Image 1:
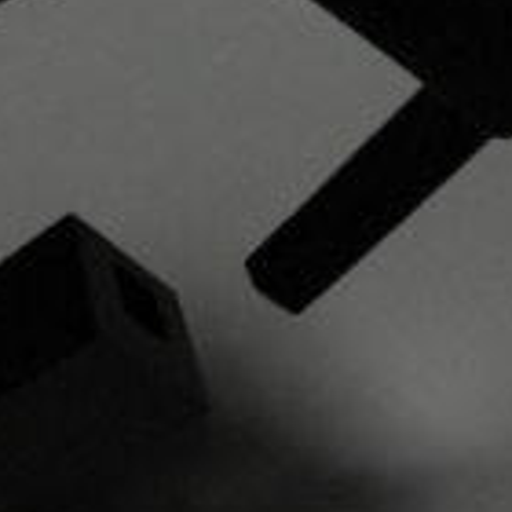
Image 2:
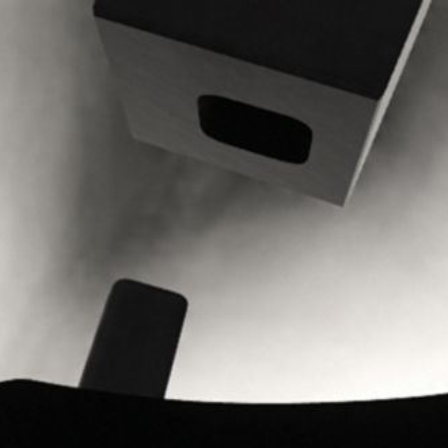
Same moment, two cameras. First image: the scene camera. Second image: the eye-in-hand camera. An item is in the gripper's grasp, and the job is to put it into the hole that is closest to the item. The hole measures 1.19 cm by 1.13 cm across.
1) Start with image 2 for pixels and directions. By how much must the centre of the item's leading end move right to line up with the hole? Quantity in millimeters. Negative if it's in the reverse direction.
3.5
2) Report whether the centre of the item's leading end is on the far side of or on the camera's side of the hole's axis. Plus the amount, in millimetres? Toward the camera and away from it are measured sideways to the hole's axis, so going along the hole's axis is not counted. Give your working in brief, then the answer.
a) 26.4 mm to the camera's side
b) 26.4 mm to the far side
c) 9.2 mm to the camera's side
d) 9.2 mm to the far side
Image 2: leading end at (148,295), hole at (253,130)
Image 1: leading end at (268,292), hole at (141,302)
Let g be the gap along the axis, d the offset away from image 2's camera, and s the offset to the right in image 2
s ≈ -3.5 mm
In image 2 it looks 18.9 mm out along the axis: 0.94 g + 0.34 d + 0.01 s = 18.9
In image 1 it looks 9.4 mm across the axis (down is positive): 0.79 d - 0.61 s = 9.4
Solving: g = 16.8 mm, d = 9.2 mm
Answer: d
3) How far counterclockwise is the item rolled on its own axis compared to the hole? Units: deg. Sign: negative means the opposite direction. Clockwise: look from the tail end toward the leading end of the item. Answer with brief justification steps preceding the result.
Across its leading end, its midline runs from (111,284) to (184,306)
Matched to the hole, that would run from (111,287) to (185,304)
So it's rolled about 13° clockwise
Answer: -13
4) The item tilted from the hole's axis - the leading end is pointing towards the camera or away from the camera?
Away
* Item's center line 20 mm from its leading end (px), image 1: (364,200)
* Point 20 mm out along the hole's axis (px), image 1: (247,231)
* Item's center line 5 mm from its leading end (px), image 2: (134,340)
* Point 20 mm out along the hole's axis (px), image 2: (173,325)
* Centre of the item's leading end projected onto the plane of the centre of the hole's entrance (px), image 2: (208,147)
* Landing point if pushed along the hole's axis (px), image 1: (179,348)
